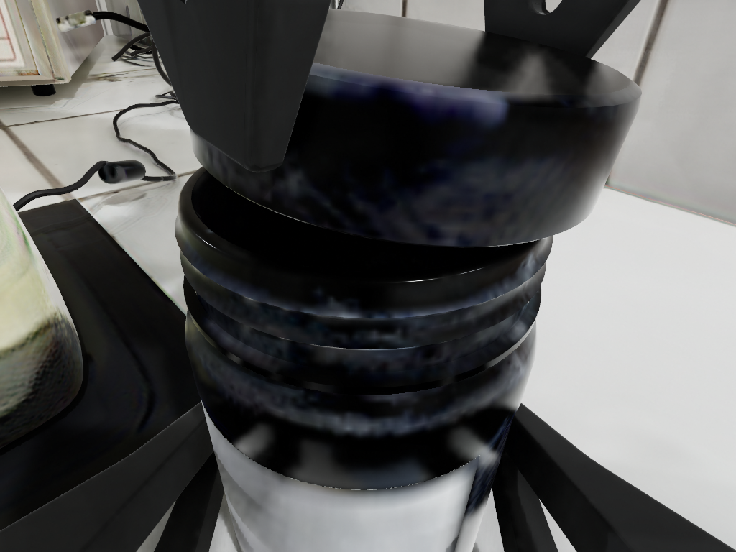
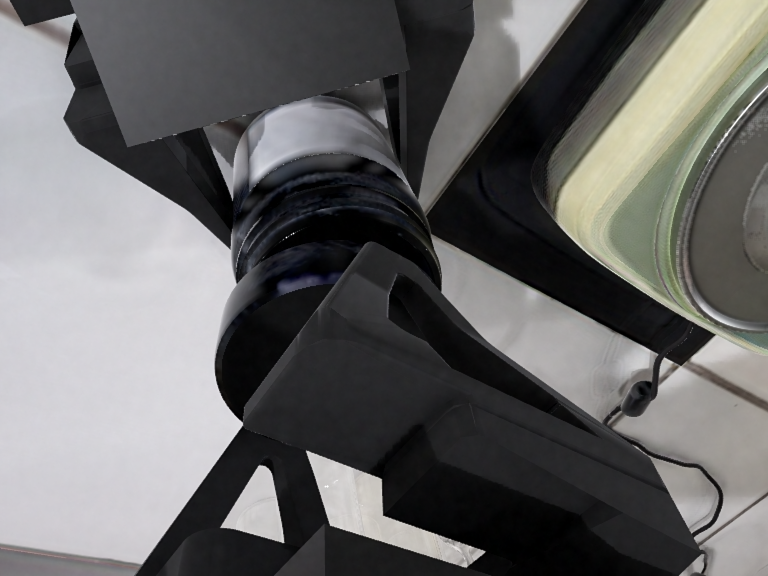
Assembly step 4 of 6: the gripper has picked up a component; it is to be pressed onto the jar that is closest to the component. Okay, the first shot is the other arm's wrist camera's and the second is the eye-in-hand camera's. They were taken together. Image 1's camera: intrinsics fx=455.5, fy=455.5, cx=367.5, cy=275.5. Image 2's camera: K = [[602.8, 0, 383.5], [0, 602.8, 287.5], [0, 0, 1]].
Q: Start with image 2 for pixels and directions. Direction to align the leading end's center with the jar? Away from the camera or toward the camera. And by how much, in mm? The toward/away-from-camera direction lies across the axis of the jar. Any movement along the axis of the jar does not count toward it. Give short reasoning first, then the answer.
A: Image 2: leading end at [336, 334], jar at [345, 304]
Image 1: leading end at [395, 148], jar at [365, 181]
Let g be the gap along the axis, d the offset away from image 2's camera, and s the offset to the right in image 2
s ≈ -4.5 mm
In image 2 it looks 7.7 mm out along the axis: 0.62 g + 0.79 d + 0.02 s = 7.7
In image 1 it looks 5.8 mm out along the axis: 0.93 g + 0.37 d + 0.03 s = 5.8
Solving: g = 3.6 mm, d = 7.1 mm
Final answer: Toward, 7.1 mm
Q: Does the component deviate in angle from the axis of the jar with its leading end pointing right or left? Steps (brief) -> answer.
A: Leading end at [336, 334]
10 mm back along its center line: [337, 358]
If it were straight, that would be at [340, 357]
The difference has a component of 3.6 px left
At about 3.64 px/mm, that's 3.6 / 3.64 = 1.0 mm
Its tail end leans asin(1.0 / 10) = 6° that way, so its leading end points right
Final answer: Right
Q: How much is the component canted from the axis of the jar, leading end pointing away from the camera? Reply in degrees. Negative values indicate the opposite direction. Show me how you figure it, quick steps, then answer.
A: Leading end at [336, 334]
10 mm back along its center line: [337, 358]
If it were straight, that would be at [340, 357]
The difference has a component of 0.4 px toward the camera
At about 2.67 px/mm, that's 0.4 / 2.67 = 0.1 mm
Its tail end leans asin(0.1 / 10) = 1° that way, so its leading end points away from the camera
Final answer: 1
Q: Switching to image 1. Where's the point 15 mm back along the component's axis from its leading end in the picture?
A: [411, 51]
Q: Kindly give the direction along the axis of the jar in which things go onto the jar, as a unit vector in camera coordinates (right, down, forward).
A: [-0.03, 0.83, 0.55]
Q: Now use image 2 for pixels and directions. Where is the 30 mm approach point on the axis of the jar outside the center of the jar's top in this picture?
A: [363, 377]
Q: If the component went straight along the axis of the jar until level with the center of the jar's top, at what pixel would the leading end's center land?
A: [334, 327]
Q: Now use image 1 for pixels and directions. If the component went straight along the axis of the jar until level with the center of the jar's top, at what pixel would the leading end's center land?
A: [394, 167]
